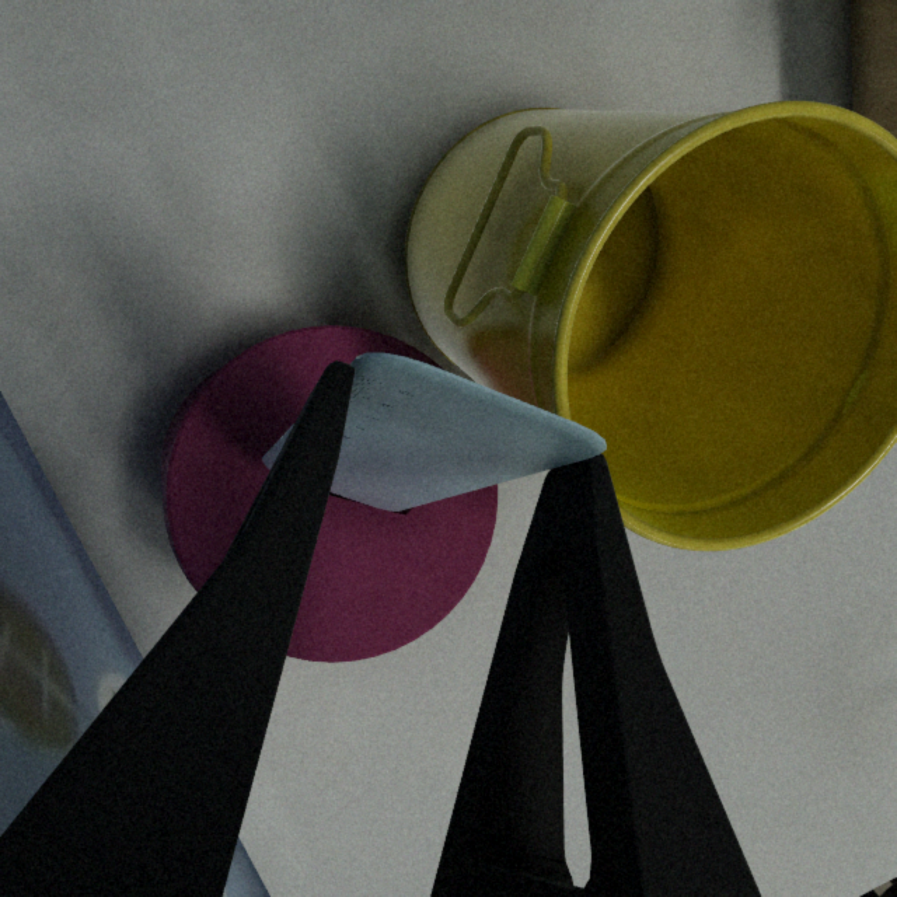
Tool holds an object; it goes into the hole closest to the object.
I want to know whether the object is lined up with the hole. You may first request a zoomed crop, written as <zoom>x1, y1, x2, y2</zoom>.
<zoom>160, 240, 590, 670</zoom>
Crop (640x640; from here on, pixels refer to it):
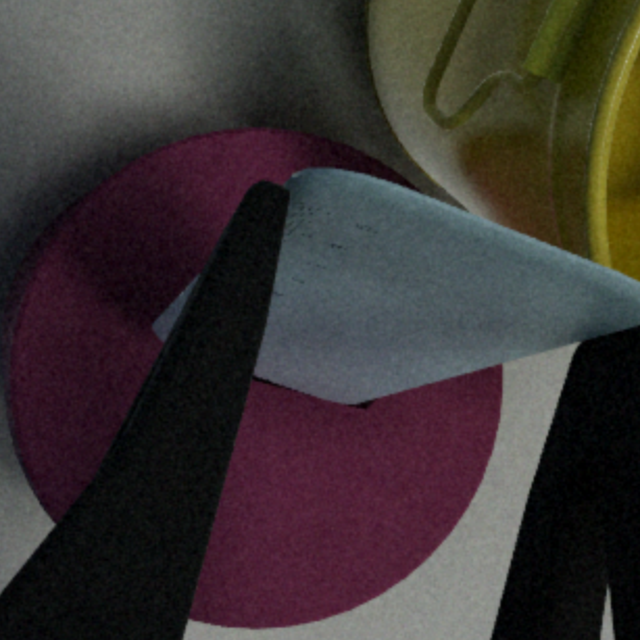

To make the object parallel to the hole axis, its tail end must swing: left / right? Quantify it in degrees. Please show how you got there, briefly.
Leading end at (250, 370)
50 mm back along its center line: (320, 335)
If it were straight, that would be at (324, 359)
The difference has a component of 4.1 px left
At about 7.05 px/mm, that's 4.1 / 7.05 = 0.6 mm
Its tail end leans asin(0.6 / 50) = 1° that way, so its leading end points right
So: Right, 1°

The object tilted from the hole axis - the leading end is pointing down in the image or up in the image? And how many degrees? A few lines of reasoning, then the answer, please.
Leading end at (250, 370)
50 mm back along its center line: (320, 335)
If it were straight, that would be at (324, 359)
The difference has a component of 24.0 px up in the image
At about 7.25 px/mm, that's 24.0 / 7.25 = 3.3 mm
Its tail end leans asin(3.3 / 50) = 4° that way, so its leading end points down in the image
So: Down, 4°

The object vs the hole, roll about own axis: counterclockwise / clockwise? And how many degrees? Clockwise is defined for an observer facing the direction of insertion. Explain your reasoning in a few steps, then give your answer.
Across its leading end, its midline runs from (166, 341) to (332, 399)
Matched to the hole, that would run from (164, 347) to (334, 393)
So it's rolled about 4° clockwise
So: Clockwise, 4°

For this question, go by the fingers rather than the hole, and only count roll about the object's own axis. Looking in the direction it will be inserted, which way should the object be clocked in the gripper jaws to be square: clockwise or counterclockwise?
Counterclockwise

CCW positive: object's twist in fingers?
-2°

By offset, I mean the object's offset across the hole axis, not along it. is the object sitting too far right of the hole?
no

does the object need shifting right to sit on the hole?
yes
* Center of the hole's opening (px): (272, 374)
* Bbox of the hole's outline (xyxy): [160, 334, 377, 412]
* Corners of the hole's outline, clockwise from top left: (166, 334), (377, 392), (372, 412), (160, 355)
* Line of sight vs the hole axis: 13°
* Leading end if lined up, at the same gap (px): (280, 373)
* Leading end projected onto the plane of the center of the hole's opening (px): (243, 372)
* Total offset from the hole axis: 5.3 mm
